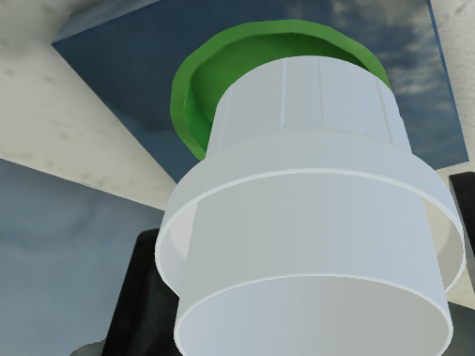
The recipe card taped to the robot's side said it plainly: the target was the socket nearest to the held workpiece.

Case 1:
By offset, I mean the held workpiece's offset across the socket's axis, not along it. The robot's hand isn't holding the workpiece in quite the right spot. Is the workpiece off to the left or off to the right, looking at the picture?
It's off to the right.
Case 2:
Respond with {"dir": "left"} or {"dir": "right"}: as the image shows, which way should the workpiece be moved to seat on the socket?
{"dir": "left"}
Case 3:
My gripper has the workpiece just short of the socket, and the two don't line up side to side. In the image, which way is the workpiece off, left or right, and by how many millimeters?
Right, 7.7 mm
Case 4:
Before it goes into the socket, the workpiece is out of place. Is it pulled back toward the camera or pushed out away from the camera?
Pushed out
